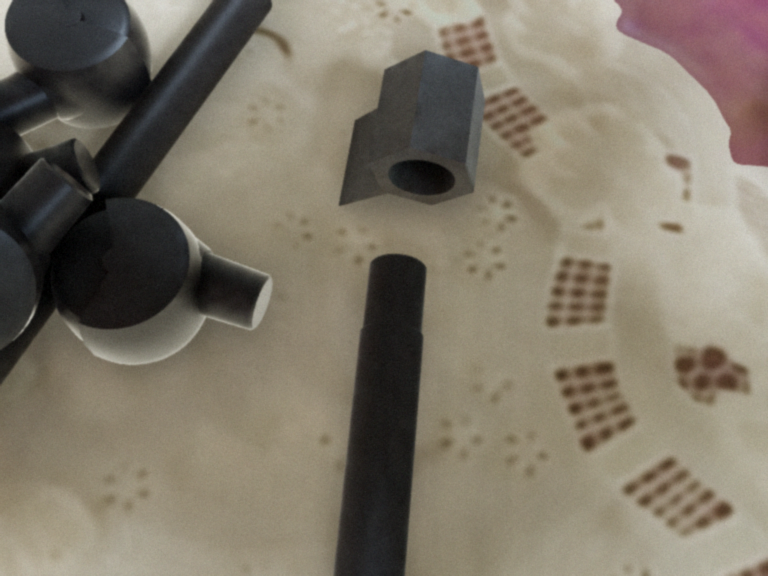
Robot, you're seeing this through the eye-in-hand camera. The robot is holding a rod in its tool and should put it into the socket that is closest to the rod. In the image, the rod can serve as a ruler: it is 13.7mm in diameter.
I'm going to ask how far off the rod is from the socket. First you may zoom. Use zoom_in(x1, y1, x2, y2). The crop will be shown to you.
zoom_in(190, 120, 590, 520)
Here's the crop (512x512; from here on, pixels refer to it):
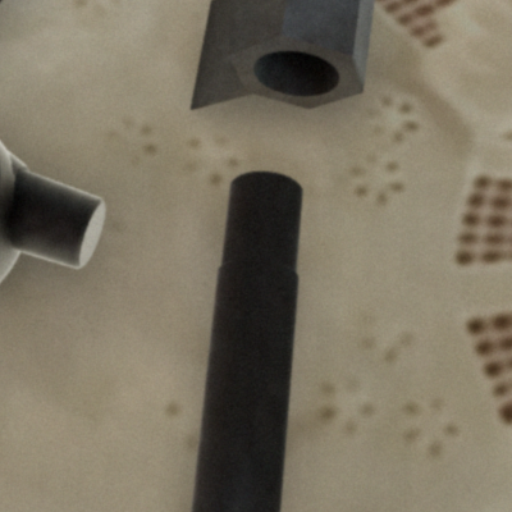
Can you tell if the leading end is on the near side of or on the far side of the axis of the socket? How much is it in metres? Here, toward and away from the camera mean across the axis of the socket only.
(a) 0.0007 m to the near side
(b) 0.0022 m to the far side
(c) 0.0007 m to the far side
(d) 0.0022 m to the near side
d
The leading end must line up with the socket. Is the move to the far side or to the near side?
Far side
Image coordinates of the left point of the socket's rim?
(253, 67)
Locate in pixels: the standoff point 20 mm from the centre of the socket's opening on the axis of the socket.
(281, 171)
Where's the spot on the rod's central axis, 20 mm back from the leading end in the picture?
(256, 294)
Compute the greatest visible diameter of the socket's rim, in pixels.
86
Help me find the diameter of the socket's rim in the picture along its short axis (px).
44
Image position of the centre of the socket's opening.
(296, 74)
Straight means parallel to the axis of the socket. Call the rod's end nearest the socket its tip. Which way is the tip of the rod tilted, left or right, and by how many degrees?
Left, 3 degrees
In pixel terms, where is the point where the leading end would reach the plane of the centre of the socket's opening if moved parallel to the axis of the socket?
(285, 66)
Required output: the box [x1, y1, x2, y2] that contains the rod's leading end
[230, 169, 303, 201]
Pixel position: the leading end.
(266, 186)
